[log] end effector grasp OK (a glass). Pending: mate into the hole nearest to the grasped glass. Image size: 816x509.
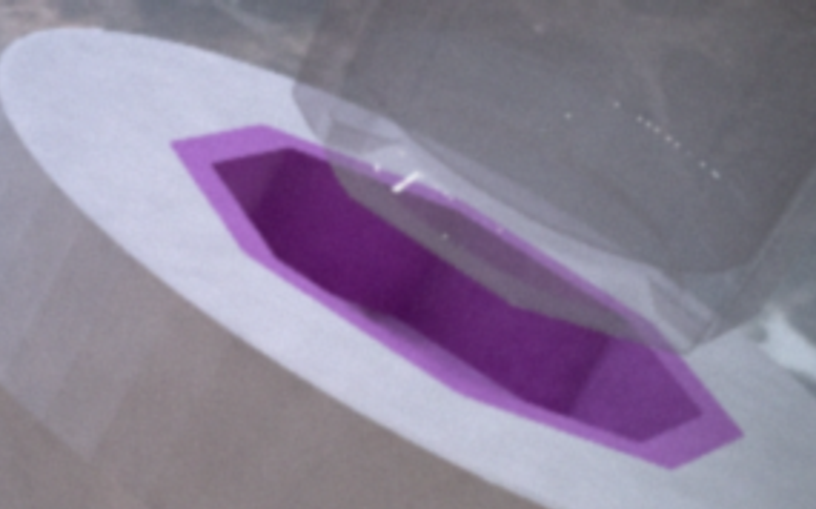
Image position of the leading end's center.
(521, 210)

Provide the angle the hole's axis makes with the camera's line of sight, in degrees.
75°

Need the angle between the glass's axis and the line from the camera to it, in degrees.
71°

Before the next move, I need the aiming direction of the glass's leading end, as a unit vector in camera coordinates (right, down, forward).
[-0.43, 0.81, 0.40]

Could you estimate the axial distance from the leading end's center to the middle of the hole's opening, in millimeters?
12 mm

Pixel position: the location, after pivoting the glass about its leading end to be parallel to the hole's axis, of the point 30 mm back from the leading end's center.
(633, 10)

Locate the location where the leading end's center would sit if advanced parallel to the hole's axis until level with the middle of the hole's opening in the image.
(475, 291)

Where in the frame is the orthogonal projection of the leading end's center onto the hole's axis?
(504, 208)

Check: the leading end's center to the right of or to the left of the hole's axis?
Right

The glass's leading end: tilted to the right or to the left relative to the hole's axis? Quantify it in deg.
Right, 1°

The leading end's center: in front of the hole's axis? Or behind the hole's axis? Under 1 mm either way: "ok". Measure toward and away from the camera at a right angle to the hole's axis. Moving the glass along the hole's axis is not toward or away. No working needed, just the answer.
Behind

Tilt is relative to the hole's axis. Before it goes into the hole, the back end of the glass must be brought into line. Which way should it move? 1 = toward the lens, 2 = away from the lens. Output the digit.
2

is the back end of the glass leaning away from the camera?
no
